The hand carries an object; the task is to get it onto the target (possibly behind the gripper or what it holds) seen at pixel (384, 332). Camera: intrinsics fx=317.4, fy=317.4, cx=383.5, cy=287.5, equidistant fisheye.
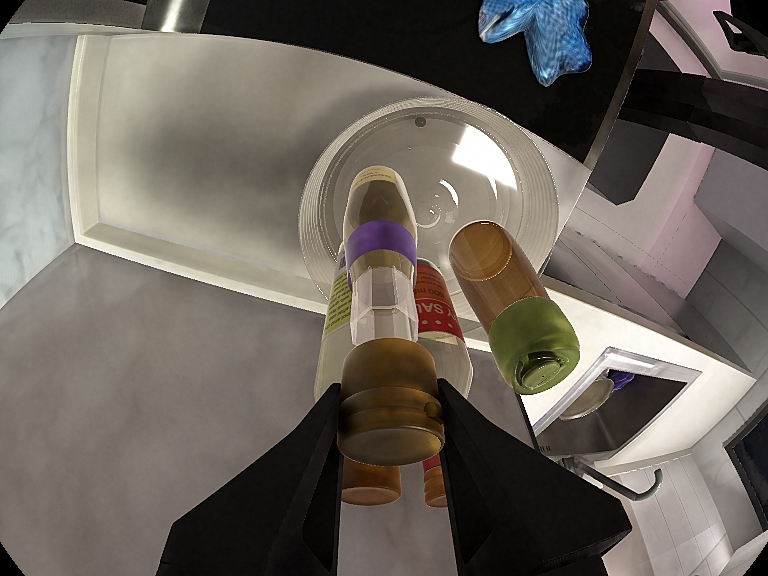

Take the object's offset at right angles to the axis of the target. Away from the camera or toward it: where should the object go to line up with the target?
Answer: Toward it

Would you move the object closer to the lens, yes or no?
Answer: Yes

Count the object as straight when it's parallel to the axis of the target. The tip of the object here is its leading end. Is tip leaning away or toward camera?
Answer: toward

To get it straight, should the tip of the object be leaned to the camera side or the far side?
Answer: Lean it 4° to the far side.

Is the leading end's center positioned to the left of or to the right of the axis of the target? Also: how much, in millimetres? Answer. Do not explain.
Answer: right, 0.9 mm

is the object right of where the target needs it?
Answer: yes
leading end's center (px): (388, 367)
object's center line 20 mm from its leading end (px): (390, 414)
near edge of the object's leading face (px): (387, 336)
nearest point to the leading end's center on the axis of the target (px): (385, 359)
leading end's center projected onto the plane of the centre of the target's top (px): (387, 340)
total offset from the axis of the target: 4.3 mm
